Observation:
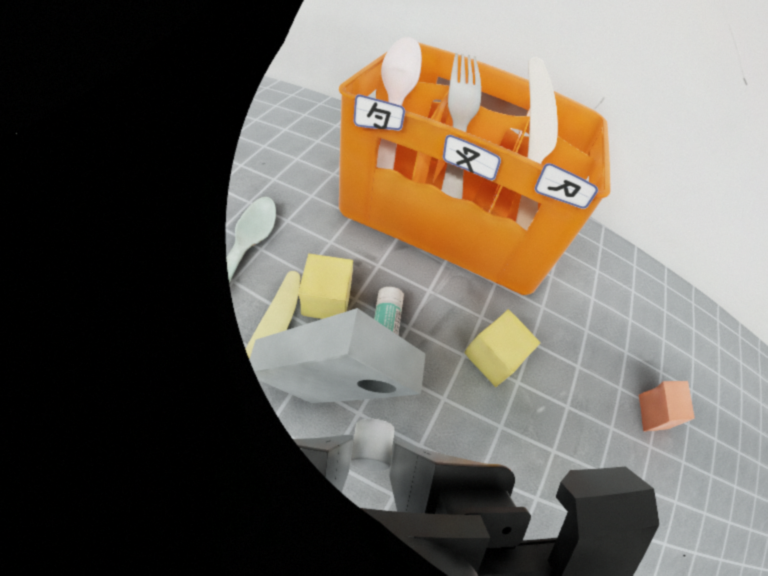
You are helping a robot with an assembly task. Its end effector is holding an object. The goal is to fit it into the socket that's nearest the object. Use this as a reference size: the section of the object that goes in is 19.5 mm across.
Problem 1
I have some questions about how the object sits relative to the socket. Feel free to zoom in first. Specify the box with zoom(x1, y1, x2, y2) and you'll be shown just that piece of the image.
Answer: zoom(340, 360, 460, 480)
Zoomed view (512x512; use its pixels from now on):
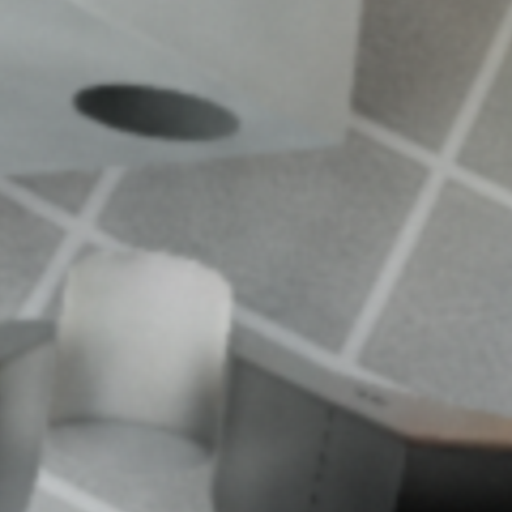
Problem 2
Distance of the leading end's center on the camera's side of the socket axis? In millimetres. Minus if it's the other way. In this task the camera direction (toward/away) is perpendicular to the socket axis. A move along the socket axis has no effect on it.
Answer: 0.0
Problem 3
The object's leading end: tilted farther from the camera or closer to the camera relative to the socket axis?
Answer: Farther
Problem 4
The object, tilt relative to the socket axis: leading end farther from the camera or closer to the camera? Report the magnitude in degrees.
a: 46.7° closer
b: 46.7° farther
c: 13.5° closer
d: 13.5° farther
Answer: d
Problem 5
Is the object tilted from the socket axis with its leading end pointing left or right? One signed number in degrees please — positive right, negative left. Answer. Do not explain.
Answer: -1.0
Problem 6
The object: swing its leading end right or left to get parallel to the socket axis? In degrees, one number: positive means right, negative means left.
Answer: 1.0
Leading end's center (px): [150, 285]
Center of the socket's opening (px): [156, 114]
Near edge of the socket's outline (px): [159, 87]
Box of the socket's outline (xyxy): [72, 84, 240, 140]
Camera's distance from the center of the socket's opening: 19.9 cm
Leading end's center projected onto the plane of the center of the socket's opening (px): [177, 117]
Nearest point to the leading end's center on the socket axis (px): [127, 281]
